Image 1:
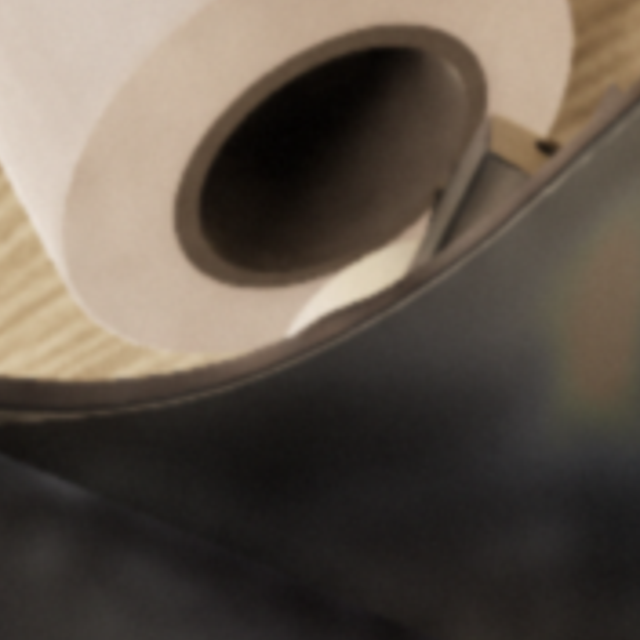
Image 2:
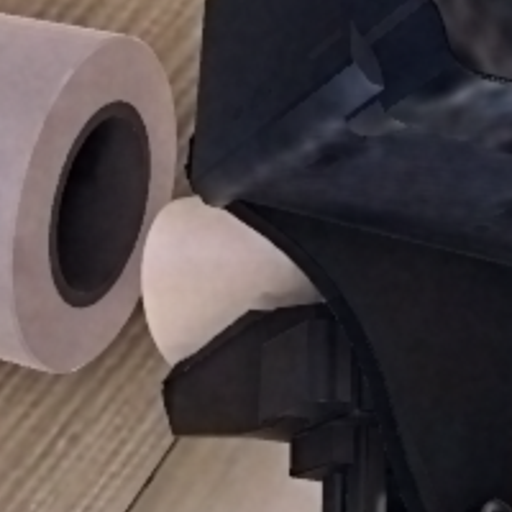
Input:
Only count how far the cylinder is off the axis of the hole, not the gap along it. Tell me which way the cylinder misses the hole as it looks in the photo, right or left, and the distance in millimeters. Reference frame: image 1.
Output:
Left, 5.5 millimeters
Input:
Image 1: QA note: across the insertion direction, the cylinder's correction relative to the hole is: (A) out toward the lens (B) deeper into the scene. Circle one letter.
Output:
A
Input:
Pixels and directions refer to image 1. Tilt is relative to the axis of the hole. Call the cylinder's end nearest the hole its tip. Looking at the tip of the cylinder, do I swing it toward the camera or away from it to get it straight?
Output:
Toward
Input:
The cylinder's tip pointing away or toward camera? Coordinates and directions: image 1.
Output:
away
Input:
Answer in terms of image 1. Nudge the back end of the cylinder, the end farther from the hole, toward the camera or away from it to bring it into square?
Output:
Away from it
